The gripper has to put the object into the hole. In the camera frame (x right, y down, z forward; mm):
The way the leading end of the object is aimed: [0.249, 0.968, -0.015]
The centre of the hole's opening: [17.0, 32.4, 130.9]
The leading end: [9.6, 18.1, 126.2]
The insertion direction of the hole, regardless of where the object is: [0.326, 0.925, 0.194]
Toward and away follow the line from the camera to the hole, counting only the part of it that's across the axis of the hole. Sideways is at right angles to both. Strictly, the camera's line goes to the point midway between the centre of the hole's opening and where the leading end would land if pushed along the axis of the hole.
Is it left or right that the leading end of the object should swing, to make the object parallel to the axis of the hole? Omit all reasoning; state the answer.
Right

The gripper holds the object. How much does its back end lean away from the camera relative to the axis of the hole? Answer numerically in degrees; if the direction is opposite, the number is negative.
12

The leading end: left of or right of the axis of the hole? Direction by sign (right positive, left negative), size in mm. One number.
-2.1

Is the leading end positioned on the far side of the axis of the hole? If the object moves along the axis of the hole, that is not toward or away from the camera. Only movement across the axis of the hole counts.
No
